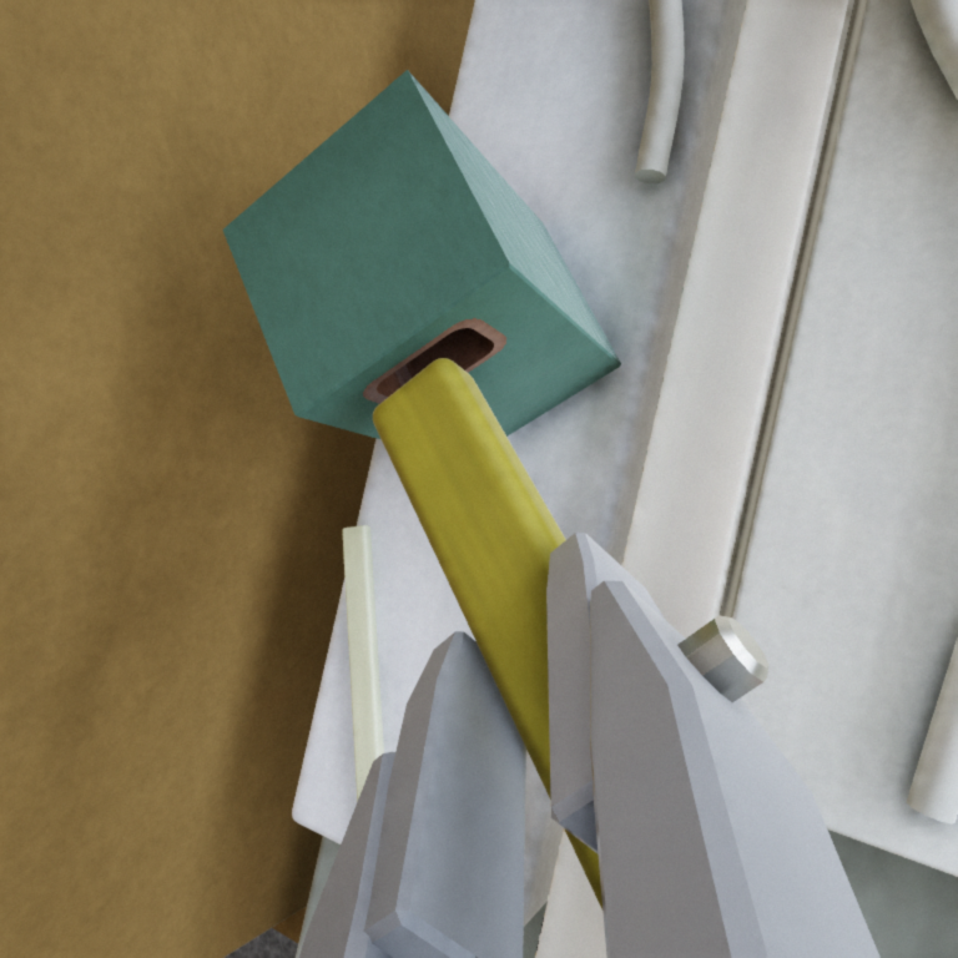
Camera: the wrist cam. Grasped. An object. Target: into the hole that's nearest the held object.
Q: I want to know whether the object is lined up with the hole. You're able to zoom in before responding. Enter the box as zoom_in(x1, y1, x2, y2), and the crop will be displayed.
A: zoom_in(150, 110, 690, 650)
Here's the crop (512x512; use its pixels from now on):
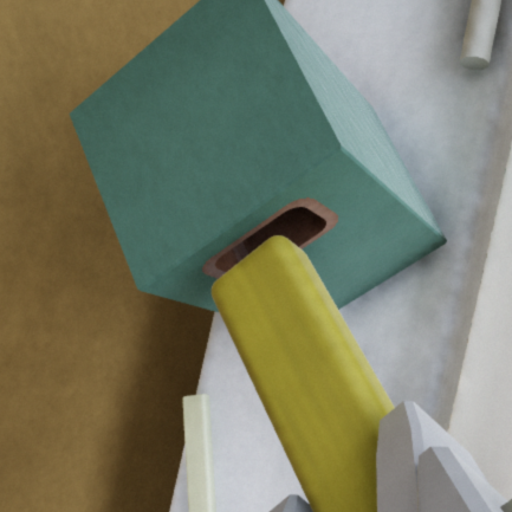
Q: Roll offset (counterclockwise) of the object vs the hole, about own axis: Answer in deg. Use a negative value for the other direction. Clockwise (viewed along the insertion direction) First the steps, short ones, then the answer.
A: Across its leading end, its midline runs from [220, 293] to [290, 238]
Matched to the hole, that would run from [221, 294] to [289, 237]
So it's rolled about 2° clockwise
Final answer: -2
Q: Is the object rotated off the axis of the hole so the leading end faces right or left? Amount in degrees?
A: 3° left
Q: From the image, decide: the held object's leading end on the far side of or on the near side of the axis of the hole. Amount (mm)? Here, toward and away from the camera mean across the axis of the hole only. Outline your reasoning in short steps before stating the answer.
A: Leading end at [254, 266], hole at [271, 244]
Gap along the axis ≈ 6.0 mm
Pushed straight in, it lands at [243, 241]
Its miss has a component of 14.8 px to the near side
Scale that way ≈ 2.24 px/mm
Offset = 14.8 / 2.24 = 6.6 mm
Final answer: 6.6 mm to the near side
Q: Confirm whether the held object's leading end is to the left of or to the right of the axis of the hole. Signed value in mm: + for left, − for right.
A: +5.0
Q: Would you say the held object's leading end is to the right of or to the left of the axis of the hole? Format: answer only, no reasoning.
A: left
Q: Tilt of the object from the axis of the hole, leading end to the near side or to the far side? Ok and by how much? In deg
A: 11° to the far side
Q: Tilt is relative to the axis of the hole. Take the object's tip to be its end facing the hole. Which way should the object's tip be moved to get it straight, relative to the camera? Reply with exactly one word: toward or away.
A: toward
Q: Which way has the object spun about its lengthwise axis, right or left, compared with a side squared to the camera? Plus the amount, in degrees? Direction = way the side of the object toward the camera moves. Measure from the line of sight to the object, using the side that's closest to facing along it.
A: 18° left
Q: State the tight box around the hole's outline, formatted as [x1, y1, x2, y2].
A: [208, 202, 332, 280]
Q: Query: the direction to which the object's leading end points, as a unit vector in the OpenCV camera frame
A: [-0.41, -0.78, 0.48]
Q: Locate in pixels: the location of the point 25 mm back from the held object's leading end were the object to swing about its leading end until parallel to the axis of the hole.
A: [305, 377]
